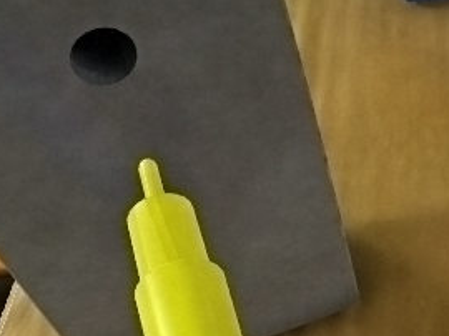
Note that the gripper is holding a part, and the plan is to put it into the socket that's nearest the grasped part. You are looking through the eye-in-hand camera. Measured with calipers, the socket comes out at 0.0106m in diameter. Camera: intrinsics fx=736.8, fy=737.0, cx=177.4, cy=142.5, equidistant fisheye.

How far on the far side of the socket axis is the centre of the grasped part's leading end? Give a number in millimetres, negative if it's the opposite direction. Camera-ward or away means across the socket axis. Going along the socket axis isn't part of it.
3.2
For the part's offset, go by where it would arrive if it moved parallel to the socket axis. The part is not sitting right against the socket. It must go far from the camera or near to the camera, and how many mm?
Near to the camera, by 3.2 mm.
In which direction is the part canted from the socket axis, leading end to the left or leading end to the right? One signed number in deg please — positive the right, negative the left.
-1
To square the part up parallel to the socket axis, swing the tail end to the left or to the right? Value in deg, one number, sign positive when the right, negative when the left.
-1
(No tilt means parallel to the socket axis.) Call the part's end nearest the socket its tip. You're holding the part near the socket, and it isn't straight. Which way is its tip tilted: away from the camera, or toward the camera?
toward
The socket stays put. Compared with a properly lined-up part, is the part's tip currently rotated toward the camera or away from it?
The tip is rotated 7° toward the camera.
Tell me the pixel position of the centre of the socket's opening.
(103, 57)
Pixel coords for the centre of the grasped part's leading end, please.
(146, 161)
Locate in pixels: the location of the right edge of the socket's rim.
(137, 50)
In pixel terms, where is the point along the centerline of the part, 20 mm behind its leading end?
(177, 282)
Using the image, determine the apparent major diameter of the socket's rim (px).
68 px
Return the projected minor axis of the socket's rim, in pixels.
57 px
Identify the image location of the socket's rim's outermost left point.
(70, 64)
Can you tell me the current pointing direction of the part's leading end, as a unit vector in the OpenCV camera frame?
[-0.21, -0.69, 0.69]
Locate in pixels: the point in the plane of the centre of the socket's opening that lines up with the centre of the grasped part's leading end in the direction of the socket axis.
(125, 70)
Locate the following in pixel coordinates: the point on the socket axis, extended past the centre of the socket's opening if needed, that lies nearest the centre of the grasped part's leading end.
(119, 147)
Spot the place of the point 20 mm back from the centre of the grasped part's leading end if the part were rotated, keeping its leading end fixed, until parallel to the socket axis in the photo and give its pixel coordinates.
(171, 271)
